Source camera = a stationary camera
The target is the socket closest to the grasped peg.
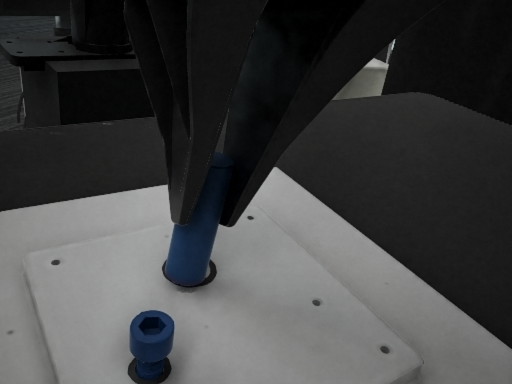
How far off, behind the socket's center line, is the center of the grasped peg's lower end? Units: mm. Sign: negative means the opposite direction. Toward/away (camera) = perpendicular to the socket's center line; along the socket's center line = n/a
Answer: -5.7
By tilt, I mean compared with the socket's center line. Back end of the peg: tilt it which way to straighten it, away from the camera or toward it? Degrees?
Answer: Toward the camera, 5°
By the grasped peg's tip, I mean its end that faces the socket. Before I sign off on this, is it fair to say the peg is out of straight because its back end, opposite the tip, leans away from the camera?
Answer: Yes
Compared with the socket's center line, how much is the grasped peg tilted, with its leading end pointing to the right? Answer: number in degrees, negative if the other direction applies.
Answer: -6
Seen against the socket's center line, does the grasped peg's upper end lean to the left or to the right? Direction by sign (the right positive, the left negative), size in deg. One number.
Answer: 6
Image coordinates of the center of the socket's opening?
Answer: x=189, y=268
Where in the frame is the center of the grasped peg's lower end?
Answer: x=185, y=273
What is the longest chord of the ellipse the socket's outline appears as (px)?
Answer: 43 px
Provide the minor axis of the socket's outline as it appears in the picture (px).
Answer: 27 px
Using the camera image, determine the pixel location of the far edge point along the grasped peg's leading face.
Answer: x=186, y=262
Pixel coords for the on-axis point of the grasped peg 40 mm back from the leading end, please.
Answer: x=205, y=182
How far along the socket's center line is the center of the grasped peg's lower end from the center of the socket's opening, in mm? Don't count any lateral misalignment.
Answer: 2.0 mm
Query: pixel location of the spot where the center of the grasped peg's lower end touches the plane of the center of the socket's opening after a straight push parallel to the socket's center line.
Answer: x=184, y=277
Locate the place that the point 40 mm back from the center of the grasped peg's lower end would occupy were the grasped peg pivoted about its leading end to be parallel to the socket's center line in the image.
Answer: x=193, y=185
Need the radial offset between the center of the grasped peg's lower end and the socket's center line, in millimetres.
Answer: 5.9 mm
